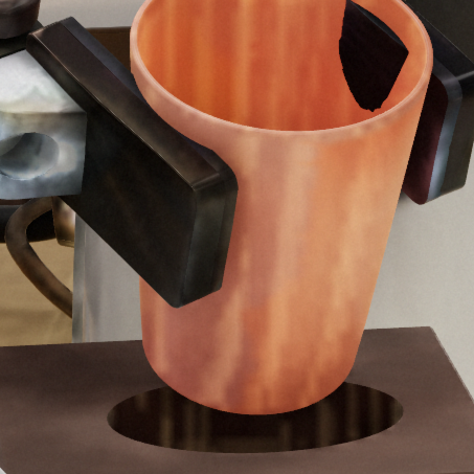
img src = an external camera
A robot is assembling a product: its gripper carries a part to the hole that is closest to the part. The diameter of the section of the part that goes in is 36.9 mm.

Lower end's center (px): (247, 351)
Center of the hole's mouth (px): (255, 413)
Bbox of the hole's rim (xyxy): [106, 376, 402, 453]
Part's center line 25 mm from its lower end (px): (263, 207)
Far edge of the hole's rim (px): (254, 376)
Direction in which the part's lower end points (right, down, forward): [-0.10, 0.75, 0.65]
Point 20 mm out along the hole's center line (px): (251, 274)
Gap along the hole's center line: 9 mm
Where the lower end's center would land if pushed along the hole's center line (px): (249, 412)
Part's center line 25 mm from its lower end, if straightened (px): (242, 175)
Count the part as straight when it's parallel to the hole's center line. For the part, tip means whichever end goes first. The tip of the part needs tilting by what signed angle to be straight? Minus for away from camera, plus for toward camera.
+25°
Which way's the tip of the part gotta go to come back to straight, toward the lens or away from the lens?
Toward
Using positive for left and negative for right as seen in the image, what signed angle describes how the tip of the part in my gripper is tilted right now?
6°
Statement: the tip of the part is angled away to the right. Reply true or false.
false
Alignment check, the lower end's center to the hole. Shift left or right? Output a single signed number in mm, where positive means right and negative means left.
1
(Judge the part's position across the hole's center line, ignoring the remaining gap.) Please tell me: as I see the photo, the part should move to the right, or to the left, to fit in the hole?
To the right
